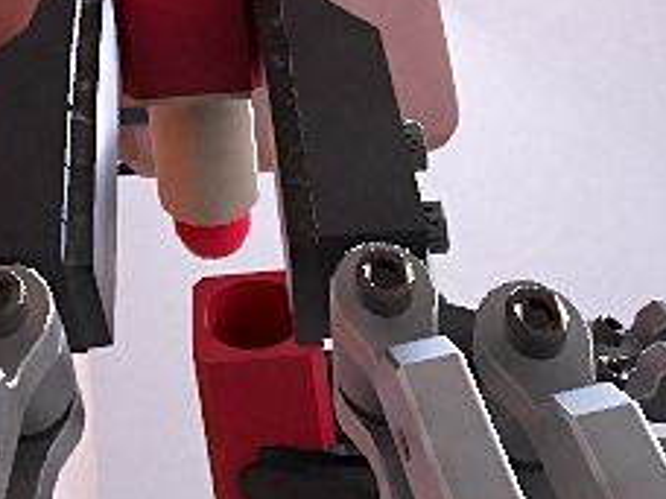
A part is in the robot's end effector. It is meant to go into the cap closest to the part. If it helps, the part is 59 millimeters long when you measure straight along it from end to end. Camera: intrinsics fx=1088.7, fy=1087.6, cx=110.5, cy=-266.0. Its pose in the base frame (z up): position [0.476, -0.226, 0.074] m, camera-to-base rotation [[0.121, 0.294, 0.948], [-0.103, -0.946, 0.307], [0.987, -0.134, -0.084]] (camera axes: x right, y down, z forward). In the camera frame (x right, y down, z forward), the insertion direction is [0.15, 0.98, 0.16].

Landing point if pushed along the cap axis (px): (231, 358)
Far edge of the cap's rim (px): (248, 279)
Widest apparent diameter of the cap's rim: 101 px
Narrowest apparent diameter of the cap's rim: 70 px
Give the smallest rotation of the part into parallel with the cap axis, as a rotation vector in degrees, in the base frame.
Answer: [-1, -1, 1]
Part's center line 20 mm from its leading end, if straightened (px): (198, 130)
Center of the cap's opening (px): (254, 313)
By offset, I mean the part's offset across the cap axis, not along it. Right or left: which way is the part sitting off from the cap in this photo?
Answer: left
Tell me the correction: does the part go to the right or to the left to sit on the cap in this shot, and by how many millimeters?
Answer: To the right, 5 millimeters
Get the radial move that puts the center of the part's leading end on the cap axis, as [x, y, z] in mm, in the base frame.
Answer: [8.6, 4.4, 4.2]
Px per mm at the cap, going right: 6.1
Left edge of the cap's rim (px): (203, 319)
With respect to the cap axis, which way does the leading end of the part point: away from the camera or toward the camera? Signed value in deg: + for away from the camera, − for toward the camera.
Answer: -1
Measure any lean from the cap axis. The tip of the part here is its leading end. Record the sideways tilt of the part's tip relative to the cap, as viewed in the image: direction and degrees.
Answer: Left, 2°
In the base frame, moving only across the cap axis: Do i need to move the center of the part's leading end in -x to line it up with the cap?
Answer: No
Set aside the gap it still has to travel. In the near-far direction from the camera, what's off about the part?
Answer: It's too near the camera.
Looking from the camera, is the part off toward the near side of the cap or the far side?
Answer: Near side
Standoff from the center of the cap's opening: 19 mm
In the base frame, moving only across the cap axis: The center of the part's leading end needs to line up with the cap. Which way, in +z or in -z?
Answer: +z
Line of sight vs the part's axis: 56°
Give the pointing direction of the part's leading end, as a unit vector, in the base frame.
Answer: [0.44, -0.90, -0.03]
